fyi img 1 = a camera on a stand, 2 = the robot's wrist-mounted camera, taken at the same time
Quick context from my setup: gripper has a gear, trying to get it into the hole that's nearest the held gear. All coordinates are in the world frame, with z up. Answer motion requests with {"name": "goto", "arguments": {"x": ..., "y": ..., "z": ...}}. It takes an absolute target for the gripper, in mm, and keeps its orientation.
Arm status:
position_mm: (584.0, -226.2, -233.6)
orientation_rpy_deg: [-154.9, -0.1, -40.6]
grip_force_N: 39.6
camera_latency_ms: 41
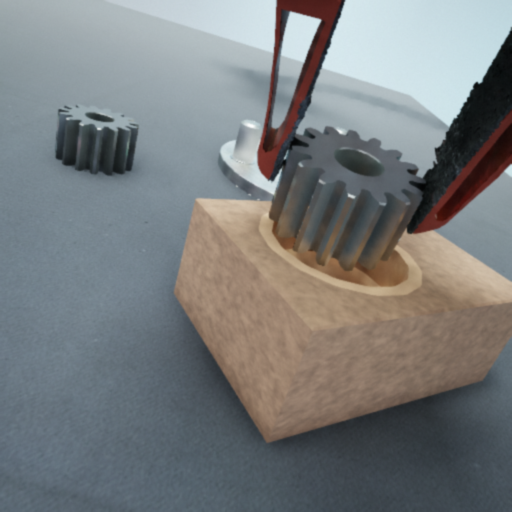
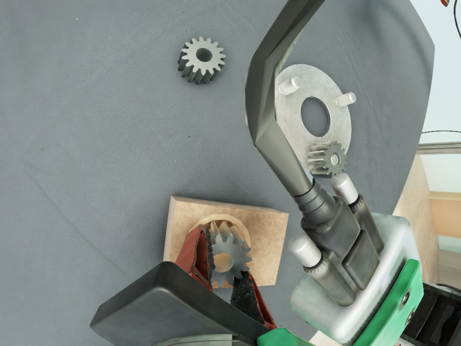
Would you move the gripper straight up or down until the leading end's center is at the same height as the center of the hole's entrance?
{"name": "goto", "arguments": {"x": 584.0, "y": -226.2, "z": -239.0}}

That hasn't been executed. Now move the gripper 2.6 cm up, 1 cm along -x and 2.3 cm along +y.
{"name": "goto", "arguments": {"x": 574.0, "y": -203.2, "z": -207.6}}
